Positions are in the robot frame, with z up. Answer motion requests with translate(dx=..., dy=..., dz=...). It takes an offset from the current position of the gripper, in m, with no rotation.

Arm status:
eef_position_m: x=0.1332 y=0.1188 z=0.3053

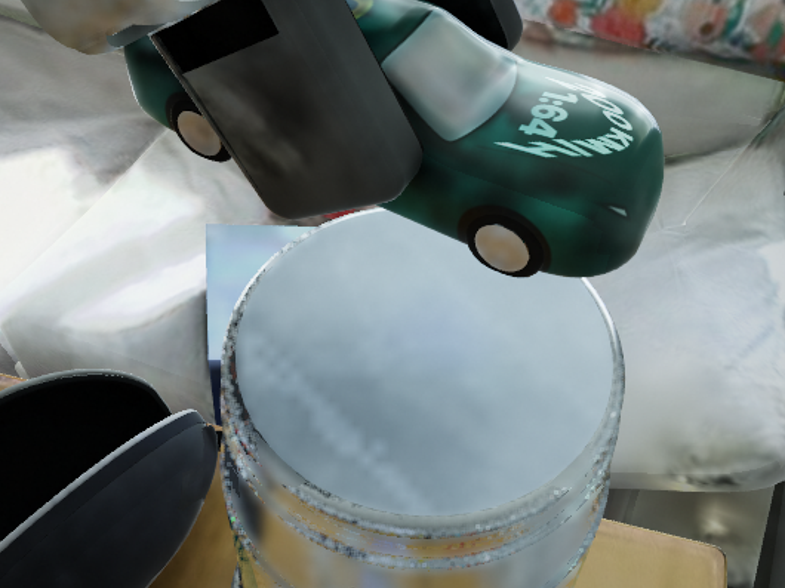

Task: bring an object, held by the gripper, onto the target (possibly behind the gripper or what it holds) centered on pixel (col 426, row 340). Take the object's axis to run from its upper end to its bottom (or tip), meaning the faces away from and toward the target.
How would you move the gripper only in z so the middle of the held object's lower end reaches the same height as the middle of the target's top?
translate(dx=0.0000, dy=0.0000, dz=-0.0324)
